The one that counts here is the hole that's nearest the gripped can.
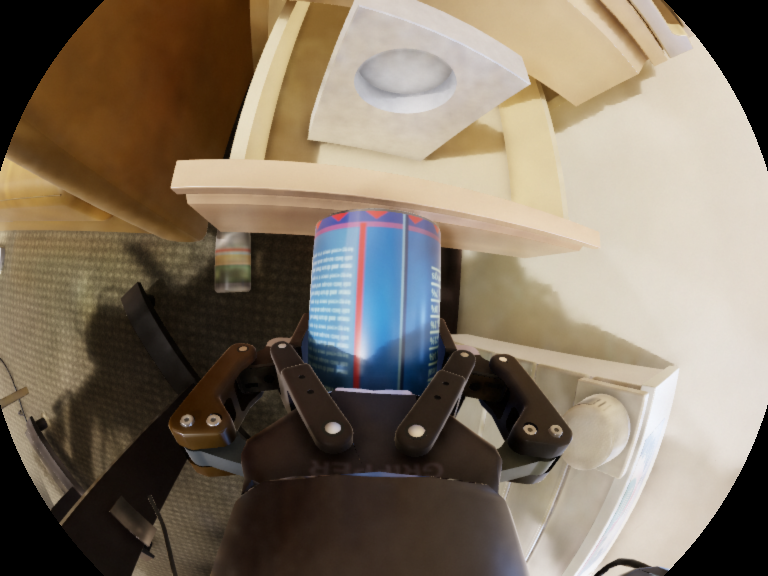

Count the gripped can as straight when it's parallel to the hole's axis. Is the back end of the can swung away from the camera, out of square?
No

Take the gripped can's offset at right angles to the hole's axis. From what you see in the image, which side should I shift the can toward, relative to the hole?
The right
